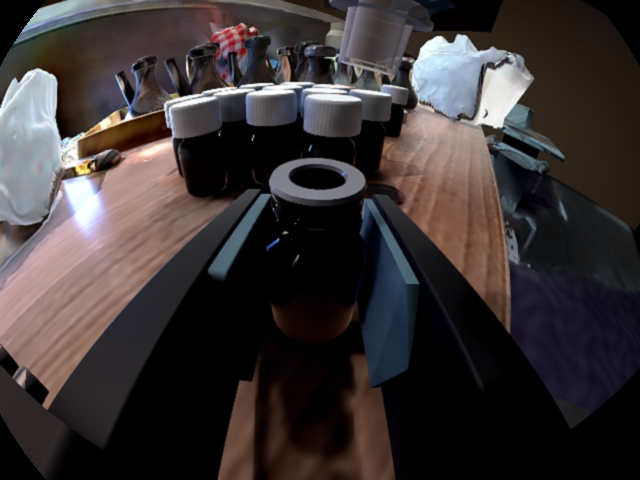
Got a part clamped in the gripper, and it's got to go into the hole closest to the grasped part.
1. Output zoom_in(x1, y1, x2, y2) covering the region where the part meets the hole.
zoom_in(220, 0, 490, 270)
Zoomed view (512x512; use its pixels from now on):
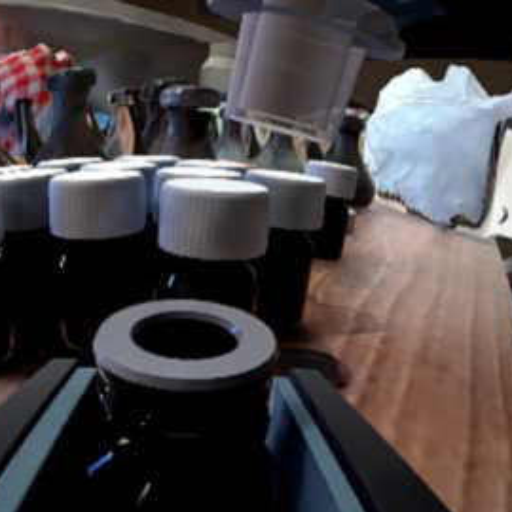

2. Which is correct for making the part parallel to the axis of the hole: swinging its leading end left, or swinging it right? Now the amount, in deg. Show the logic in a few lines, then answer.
Leading end at [279, 129]
10 mm back along its center line: [305, 29]
If it were straight, that would be at [288, 27]
The difference has a component of 17.1 px right
At about 11.76 px/mm, that's 17.1 / 11.76 = 1.5 mm
Its top leans asin(1.5 / 10) = 9° that way, so its leading end points left
So: right, 9 deg

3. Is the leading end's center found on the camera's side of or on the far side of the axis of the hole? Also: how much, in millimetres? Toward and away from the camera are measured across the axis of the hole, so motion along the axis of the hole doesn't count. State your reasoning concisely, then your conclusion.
Leading end at [279, 129], hole at [186, 333]
Gap along the axis ≈ 21.1 mm
Pushed straight in, it lands at [256, 334]
Its miss has a component of 5.1 px away from the camera
Scale that way ≈ 4.09 px/mm
Offset = 5.1 / 4.09 = 1.2 mm
So: far side, 1.2 mm

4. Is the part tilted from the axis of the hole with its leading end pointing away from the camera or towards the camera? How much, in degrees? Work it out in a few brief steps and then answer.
Leading end at [279, 129]
10 mm back along its center line: [305, 29]
If it were straight, that would be at [288, 27]
The difference has a component of 1.5 px towards the camera
At about 2.38 px/mm, that's 1.5 / 2.38 = 0.6 mm
Its top leans asin(0.6 / 10) = 3° that way, so its leading end points away from the camera
So: away, 3 deg
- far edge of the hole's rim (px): [191, 312]
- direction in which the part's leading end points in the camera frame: [-0.18, 0.70, 0.69]
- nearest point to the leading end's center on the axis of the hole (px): [196, 122]
